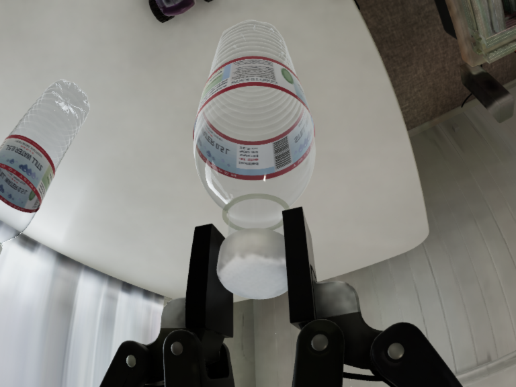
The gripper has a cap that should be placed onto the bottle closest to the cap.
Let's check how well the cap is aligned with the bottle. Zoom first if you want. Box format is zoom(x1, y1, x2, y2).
zoom(190, 190, 300, 300)
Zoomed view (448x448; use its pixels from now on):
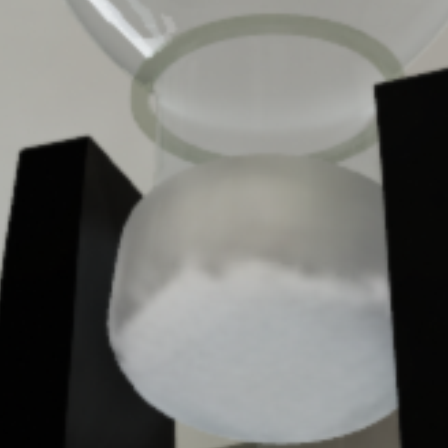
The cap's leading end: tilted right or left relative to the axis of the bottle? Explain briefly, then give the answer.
Leading end at (275,263)
10 mm back along its center line: (269,350)
If it were straight, that would be at (279,365)
The difference has a component of 9.5 px left
At about 11.66 px/mm, that's 9.5 / 11.66 = 0.8 mm
Its tail end leans asin(0.8 / 10) = 5° that way, so its leading end points right
Answer: right
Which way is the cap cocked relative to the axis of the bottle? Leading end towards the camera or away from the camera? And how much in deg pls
away, 16°
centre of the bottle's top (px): (272,194)
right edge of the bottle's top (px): (391,189)
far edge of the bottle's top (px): (274,246)
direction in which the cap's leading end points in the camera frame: [0.05, -0.58, 0.82]
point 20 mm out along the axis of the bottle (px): (279,395)
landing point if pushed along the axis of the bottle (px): (273,194)
